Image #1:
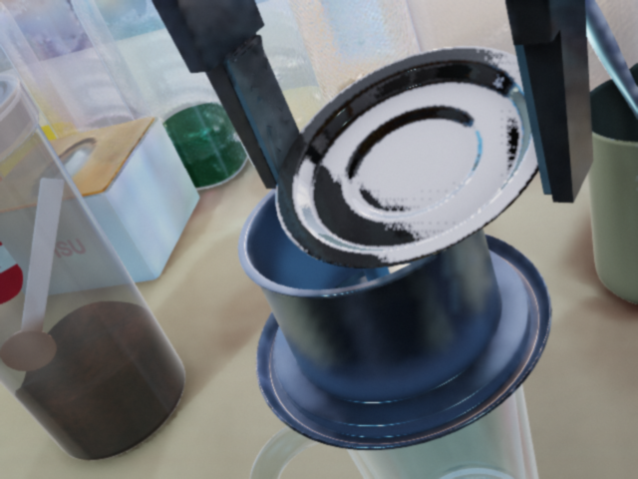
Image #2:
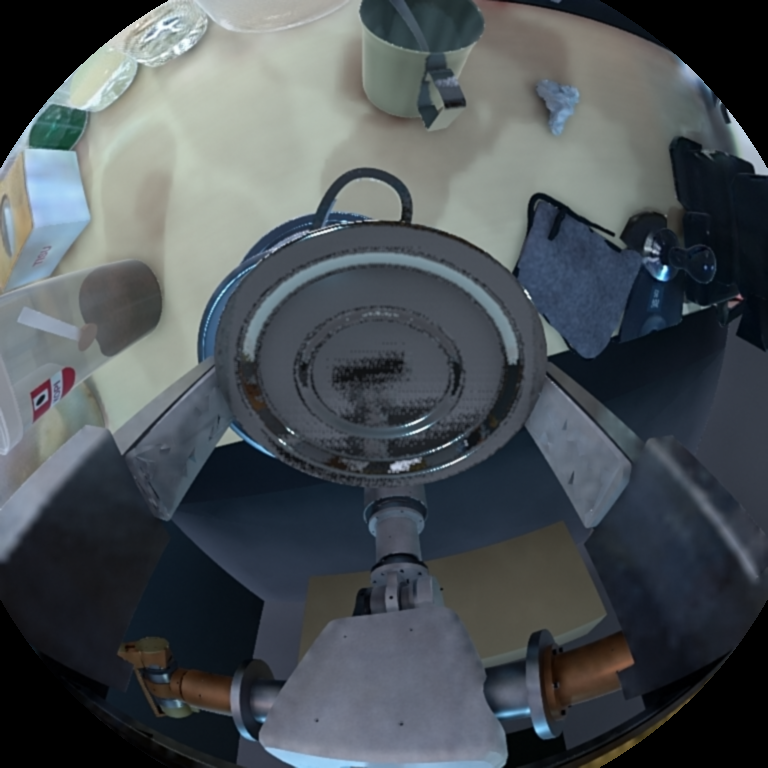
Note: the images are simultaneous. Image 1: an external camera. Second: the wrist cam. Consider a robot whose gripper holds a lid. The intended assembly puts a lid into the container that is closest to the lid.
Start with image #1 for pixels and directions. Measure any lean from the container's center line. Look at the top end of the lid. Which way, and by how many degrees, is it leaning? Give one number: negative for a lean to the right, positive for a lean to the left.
+9°
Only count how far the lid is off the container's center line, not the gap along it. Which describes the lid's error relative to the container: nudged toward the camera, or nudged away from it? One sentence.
It's nudged toward the camera.
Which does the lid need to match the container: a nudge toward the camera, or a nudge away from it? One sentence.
It needs a nudge away from the camera.
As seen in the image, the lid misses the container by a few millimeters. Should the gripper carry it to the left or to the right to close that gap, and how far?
To the left, 19 mm
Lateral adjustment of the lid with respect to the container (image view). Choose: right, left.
Left
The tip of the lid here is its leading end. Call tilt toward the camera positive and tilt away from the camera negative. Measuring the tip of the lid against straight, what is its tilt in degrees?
-10°
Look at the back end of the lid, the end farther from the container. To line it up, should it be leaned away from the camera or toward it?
Away
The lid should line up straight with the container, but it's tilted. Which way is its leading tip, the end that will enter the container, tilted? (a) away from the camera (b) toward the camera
a
